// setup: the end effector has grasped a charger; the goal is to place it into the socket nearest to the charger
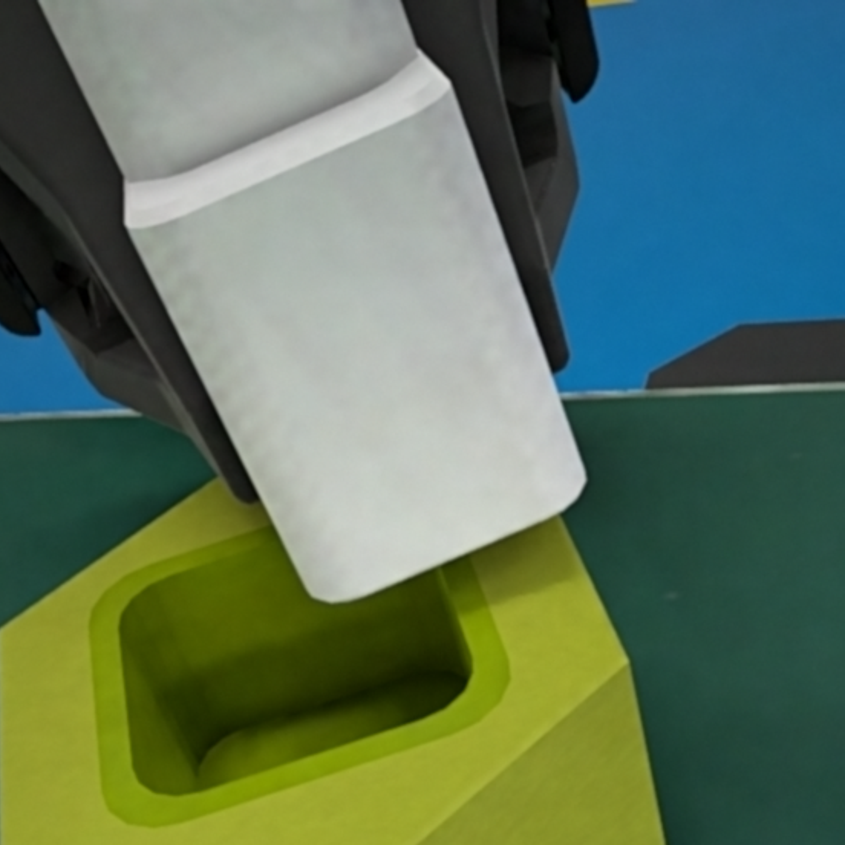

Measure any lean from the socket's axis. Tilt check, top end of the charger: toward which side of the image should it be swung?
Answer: Right
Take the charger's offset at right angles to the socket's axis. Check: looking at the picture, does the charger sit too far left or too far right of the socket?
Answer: Too far right
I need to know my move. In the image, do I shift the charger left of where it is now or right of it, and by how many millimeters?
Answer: Left of it, 21.0 mm
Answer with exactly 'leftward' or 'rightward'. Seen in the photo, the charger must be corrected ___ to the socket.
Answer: leftward
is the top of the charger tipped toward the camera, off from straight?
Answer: no
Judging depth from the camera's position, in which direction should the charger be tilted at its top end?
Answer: Toward the camera's position
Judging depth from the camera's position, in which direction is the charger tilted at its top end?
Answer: Away from the camera's position
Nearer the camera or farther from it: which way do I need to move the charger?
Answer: Nearer the camera.
